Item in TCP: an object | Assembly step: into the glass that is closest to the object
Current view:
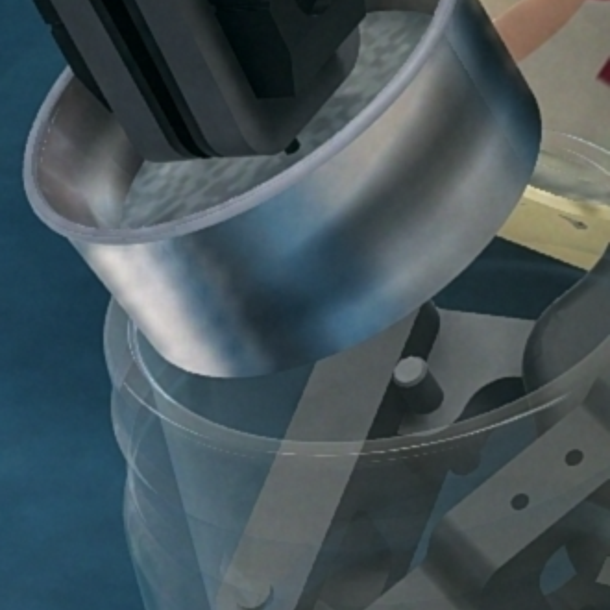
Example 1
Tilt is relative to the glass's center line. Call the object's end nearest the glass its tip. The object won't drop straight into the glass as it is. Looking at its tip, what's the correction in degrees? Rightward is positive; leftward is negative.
-18°
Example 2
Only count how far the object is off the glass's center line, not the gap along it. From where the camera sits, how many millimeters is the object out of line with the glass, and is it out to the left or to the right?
4 mm, to the left
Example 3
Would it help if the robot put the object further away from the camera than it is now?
No
